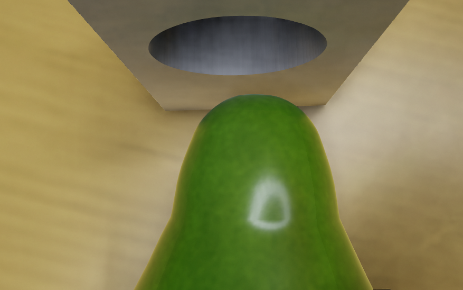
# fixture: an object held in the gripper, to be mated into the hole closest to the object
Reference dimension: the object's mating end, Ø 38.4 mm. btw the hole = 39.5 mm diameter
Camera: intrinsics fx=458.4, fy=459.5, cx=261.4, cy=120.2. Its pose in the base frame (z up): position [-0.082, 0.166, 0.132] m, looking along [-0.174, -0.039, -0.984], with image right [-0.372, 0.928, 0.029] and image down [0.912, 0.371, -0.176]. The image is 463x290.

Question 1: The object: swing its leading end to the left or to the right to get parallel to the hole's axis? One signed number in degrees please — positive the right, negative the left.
-3

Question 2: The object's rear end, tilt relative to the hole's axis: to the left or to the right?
Left

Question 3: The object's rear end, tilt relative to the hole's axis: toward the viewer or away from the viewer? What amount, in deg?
Away, 6 degrees

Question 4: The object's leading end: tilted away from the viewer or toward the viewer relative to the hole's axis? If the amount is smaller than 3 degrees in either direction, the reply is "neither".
Toward

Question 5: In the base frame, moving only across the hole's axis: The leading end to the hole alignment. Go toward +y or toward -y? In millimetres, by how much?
-y, 3.4 mm

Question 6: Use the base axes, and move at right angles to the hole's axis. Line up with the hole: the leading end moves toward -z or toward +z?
+z

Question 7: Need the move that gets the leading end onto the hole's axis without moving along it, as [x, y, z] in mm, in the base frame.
[1.5, -3.4, 4.0]

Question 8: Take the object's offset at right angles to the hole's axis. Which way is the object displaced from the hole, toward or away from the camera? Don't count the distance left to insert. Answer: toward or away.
away

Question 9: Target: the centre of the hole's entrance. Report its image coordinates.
(238, 51)

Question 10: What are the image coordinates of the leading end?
(256, 95)

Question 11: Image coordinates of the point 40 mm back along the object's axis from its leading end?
(254, 273)

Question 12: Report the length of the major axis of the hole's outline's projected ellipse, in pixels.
178 px

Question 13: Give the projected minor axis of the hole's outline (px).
59 px

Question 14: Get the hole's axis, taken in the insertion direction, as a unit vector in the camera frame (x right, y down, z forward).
[-0.04, -0.98, 0.17]

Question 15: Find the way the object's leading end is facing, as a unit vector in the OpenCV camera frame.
[0.01, -1.00, 0.06]

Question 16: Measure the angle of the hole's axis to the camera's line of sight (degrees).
71 degrees

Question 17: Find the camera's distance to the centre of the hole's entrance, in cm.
10.4 cm

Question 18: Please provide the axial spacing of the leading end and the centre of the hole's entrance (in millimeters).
9.5 mm

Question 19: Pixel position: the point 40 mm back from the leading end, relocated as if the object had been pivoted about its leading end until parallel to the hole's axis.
(264, 277)

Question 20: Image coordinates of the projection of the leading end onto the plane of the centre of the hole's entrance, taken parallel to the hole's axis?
(255, 56)
